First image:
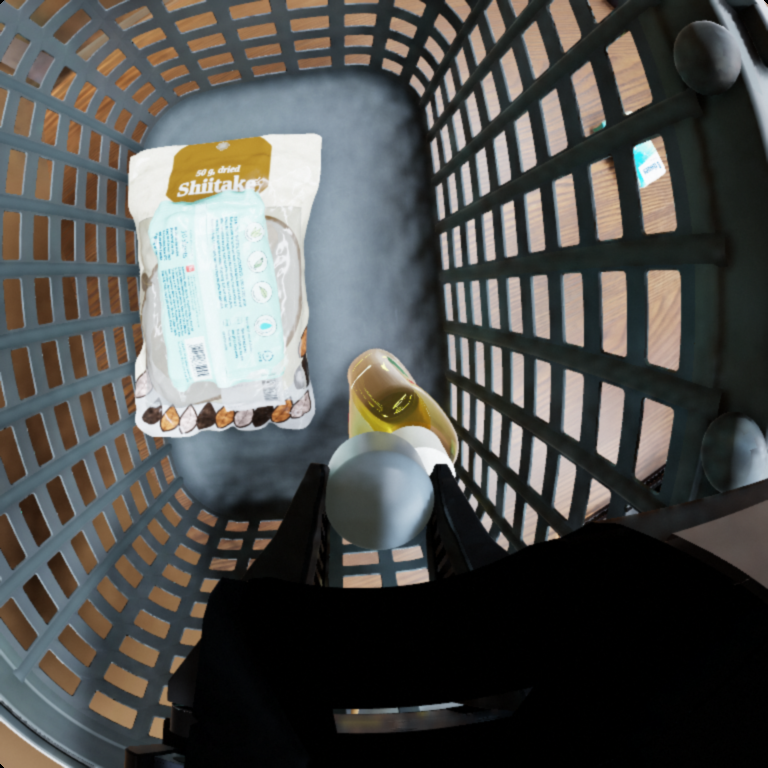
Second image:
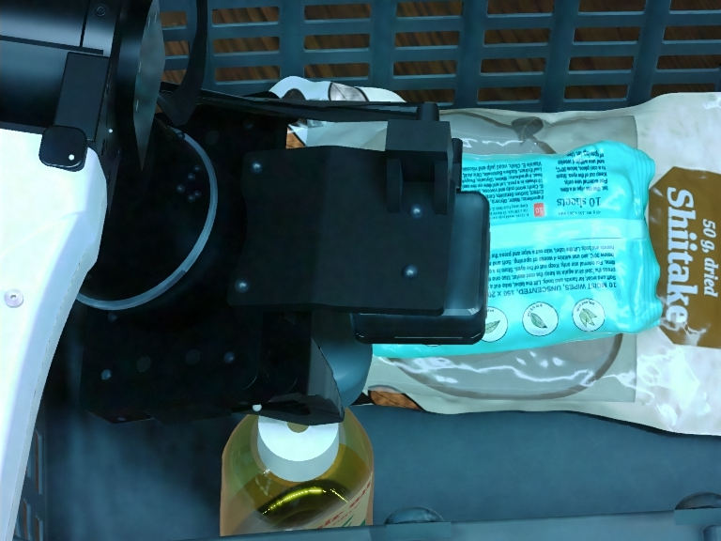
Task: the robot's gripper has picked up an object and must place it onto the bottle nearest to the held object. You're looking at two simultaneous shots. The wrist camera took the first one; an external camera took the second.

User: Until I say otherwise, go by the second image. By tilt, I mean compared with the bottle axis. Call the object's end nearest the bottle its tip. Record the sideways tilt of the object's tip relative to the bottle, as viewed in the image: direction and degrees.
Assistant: Left, 5°
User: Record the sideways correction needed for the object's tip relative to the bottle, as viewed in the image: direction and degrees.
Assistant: Right, 5°
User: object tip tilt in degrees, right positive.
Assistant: -5
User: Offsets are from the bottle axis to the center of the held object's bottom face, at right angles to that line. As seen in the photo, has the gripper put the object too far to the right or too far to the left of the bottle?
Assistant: It has put it too far to the right.
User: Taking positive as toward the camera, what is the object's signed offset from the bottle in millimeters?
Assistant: -17.1 mm
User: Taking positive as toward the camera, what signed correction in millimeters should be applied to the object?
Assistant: +17.1 mm
